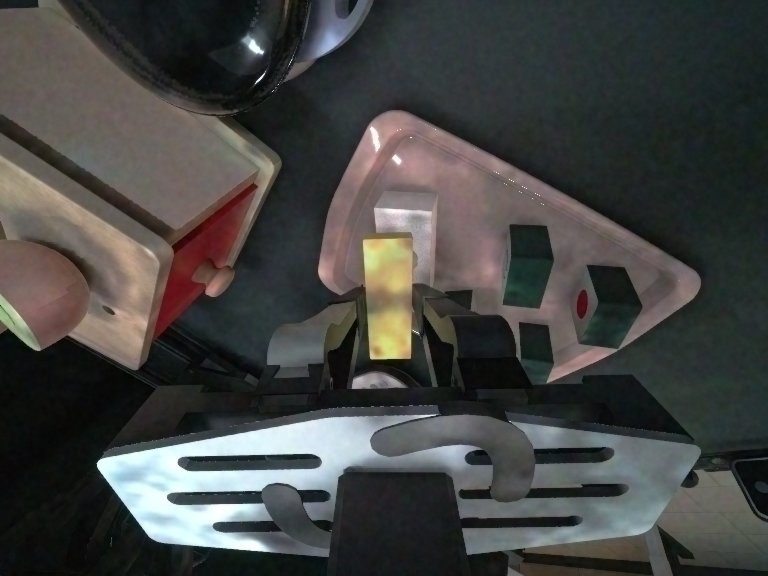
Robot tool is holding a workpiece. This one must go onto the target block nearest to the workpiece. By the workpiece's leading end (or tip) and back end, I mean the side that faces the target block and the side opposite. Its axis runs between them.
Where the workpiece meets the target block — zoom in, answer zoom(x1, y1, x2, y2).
zoom(330, 200, 500, 370)
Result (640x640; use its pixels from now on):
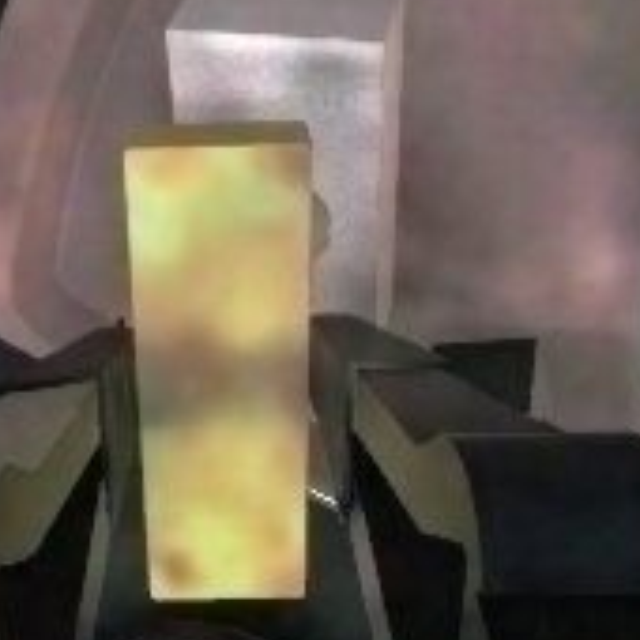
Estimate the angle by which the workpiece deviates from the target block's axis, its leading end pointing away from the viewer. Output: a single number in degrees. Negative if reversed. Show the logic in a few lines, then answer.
Leading end at [222, 363]
10 mm back along its center line: [223, 398]
If it were straight, that would be at [205, 409]
The difference has a component of 13.7 px toward the viewer
At about 4.74 px/mm, that's 13.7 / 4.74 = 2.9 mm
Its back end leans asin(2.9 / 10) = 17° that way, so its leading end points away from the viewer
Answer: 17
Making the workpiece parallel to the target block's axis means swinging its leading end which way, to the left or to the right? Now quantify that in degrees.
10° right
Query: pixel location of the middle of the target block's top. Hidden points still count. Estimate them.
[275, 224]
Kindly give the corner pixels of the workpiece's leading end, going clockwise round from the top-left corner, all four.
[127, 124], [307, 120], [301, 559], [153, 562]
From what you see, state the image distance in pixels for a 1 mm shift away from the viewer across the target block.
4.6
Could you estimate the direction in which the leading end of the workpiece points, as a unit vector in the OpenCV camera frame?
[0.01, -0.48, 0.88]
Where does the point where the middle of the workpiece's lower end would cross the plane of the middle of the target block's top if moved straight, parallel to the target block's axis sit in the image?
[274, 223]
